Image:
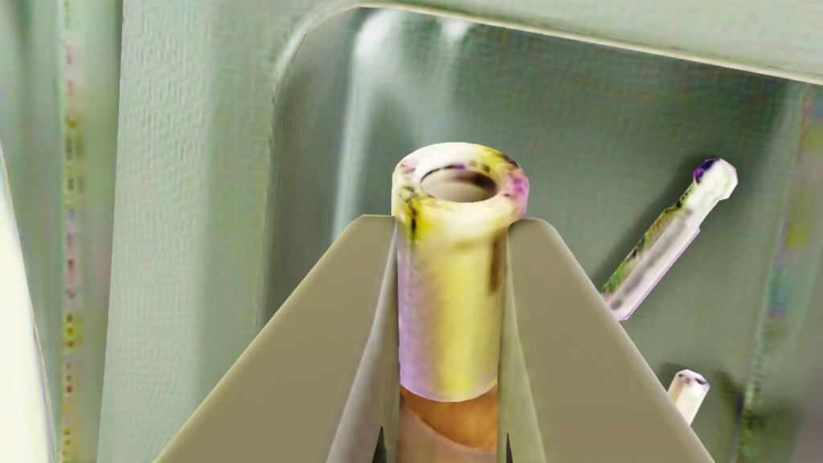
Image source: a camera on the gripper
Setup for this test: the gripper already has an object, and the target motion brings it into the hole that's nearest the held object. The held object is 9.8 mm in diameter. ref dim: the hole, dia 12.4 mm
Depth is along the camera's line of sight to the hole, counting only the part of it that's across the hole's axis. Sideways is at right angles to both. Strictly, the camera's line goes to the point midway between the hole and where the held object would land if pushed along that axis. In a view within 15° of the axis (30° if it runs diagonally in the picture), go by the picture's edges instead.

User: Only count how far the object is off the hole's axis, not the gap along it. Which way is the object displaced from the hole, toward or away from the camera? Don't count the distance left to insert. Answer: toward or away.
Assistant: toward

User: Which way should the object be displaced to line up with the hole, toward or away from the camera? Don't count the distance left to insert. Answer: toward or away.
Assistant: away

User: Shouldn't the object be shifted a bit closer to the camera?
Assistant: No

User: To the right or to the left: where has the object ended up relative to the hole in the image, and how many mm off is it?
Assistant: To the left, 2.3 mm

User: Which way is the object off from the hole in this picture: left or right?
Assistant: left

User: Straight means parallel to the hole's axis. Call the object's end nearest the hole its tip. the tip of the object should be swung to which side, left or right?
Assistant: left

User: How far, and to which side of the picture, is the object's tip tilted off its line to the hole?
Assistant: 21° to the right

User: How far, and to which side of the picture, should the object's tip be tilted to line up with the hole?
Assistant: 21° to the left
